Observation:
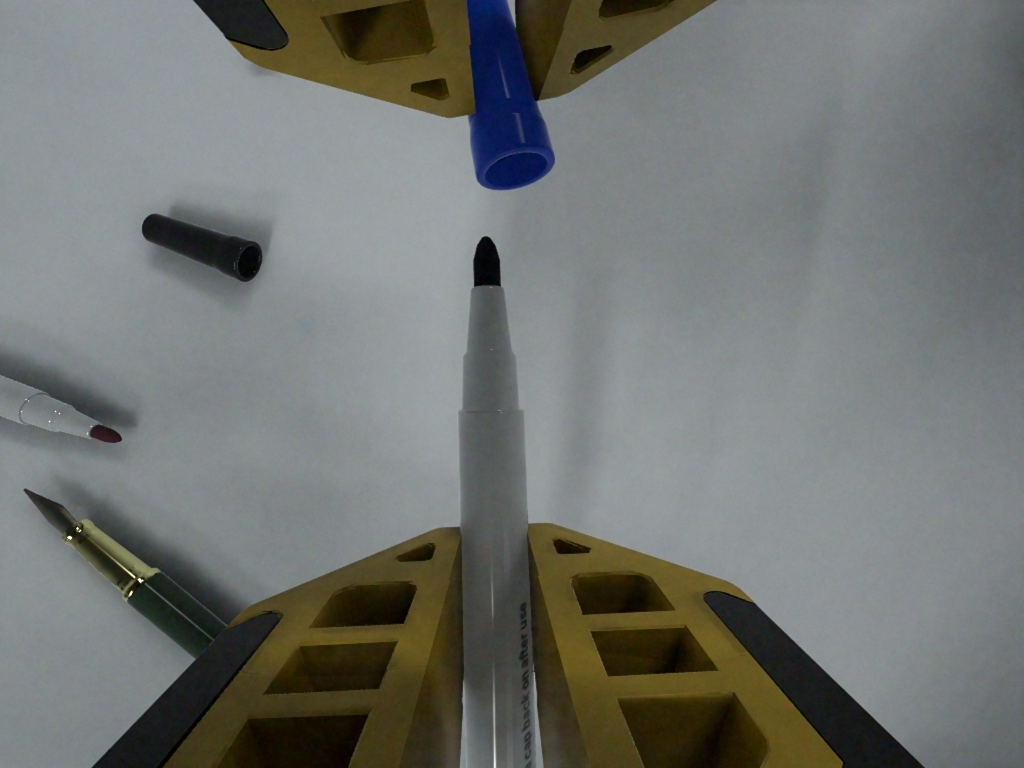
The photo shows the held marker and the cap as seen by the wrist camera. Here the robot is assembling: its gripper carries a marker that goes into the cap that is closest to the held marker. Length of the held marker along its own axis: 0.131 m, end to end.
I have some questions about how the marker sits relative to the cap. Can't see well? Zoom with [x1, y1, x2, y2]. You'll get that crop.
[310, 10, 680, 380]
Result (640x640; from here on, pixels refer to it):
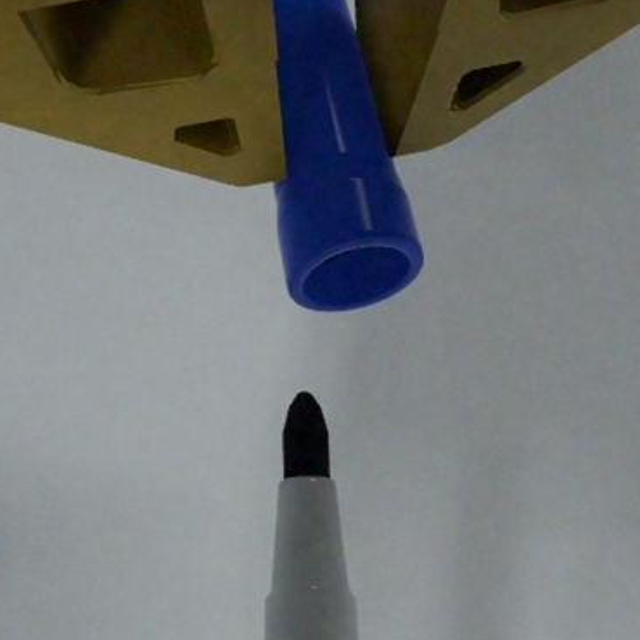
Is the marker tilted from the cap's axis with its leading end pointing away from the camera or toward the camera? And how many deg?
Toward, 6°
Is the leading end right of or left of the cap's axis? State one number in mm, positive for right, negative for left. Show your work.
Leading end at (304,392), cap at (356,278)
Gap along the axis ≈ 10.4 mm
Pushed straight in, it lands at (281,291)
Its miss has a component of 75.6 px left
Scale that way ≈ 10.19 px/mm
Offset = 75.6 / 10.19 = 7.4 mm
Answer: -7.4
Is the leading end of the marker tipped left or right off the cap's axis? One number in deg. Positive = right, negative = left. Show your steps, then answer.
Leading end at (304,392)
20 mm back along its center line: (310,598)
If it were straight, that would be at (348,591)
The difference has a component of 39.9 px left
At about 10.34 px/mm, that's 39.9 / 10.34 = 3.9 mm
Its rear end leans asin(3.9 / 20) = 11° that way, so its leading end points right
Answer: 11
